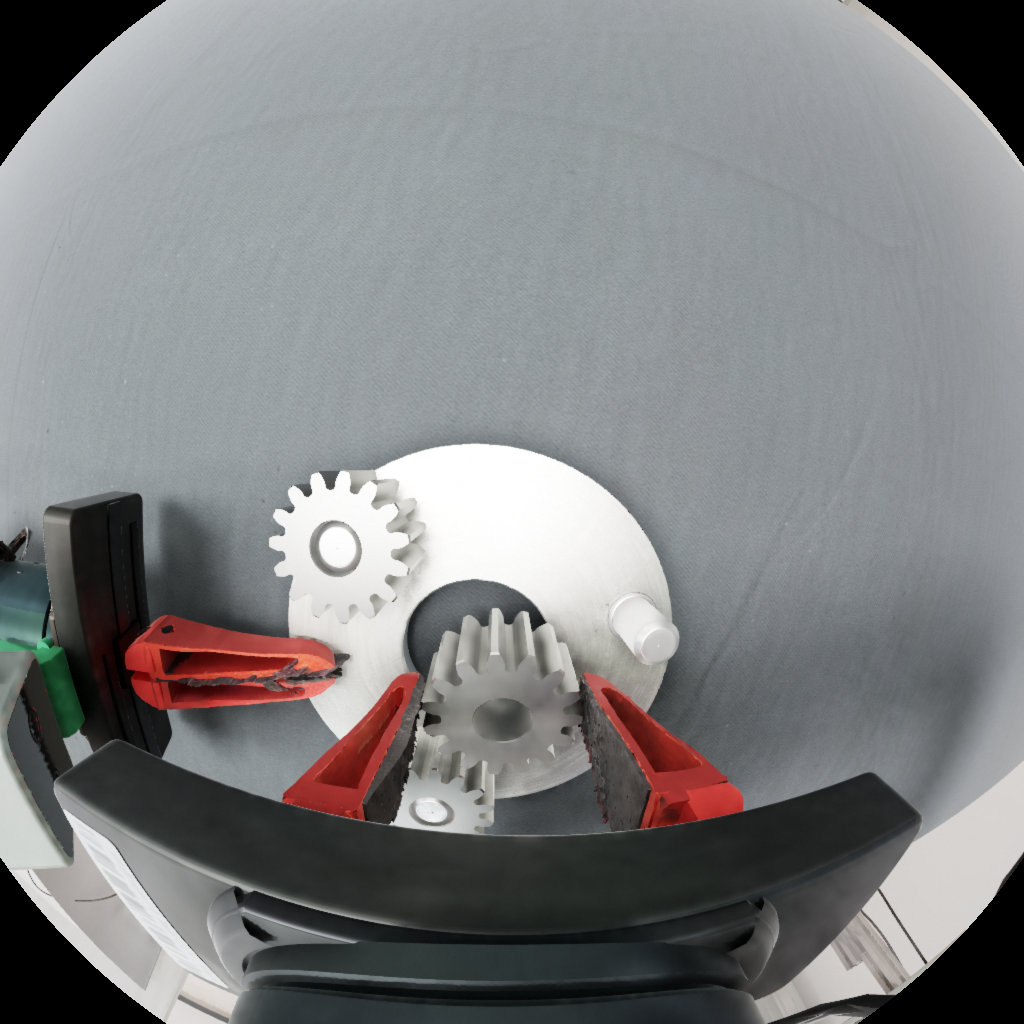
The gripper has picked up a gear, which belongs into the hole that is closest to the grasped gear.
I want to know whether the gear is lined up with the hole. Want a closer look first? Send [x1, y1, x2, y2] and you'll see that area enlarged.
[260, 500, 650, 890]
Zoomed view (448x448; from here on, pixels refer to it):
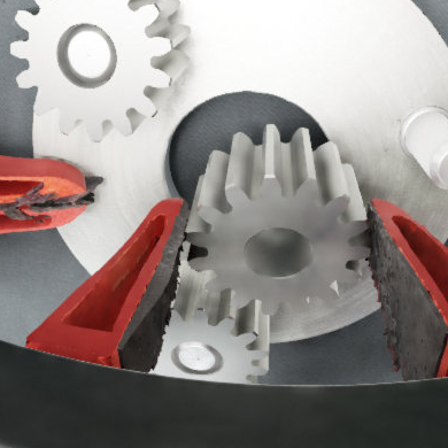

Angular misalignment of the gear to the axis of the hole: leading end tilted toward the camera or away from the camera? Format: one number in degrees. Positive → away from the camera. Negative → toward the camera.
-6

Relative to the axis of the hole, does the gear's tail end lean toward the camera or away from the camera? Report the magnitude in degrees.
6° away

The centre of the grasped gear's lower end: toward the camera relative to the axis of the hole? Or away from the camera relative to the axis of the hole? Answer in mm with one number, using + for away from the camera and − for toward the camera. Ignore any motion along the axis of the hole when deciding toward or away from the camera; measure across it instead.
-0.4

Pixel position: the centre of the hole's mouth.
(249, 175)

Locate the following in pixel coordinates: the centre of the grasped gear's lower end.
(277, 194)

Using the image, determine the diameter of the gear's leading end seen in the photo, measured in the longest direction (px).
157

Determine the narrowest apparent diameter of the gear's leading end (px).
129

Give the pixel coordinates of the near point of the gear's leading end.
(281, 123)

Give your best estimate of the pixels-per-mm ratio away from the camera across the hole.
3.1

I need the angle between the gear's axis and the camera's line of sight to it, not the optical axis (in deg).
33

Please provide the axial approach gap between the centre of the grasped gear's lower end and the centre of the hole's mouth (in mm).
12.8
